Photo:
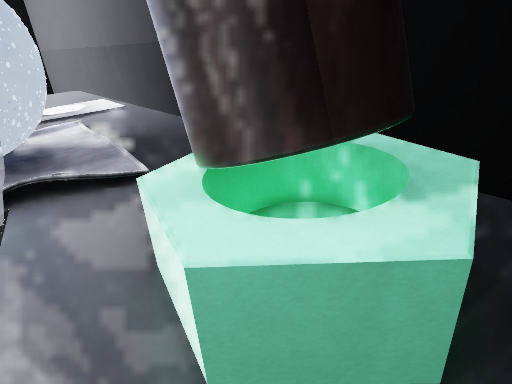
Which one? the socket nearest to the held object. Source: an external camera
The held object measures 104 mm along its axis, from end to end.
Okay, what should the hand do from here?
Tilt the held object's top 12° right and 10° towards the camera, pivoting on its bottom. Move the held object 5.3 mm away from the camera. Then slide it straight in.
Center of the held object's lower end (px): (300, 138)
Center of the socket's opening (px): (302, 169)
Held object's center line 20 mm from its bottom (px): (289, 86)
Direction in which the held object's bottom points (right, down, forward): [0.25, 0.94, 0.23]
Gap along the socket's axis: 15.3 mm
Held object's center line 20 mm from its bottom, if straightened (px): (300, 85)
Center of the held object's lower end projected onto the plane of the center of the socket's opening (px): (301, 173)
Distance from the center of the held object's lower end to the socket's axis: 5.3 mm
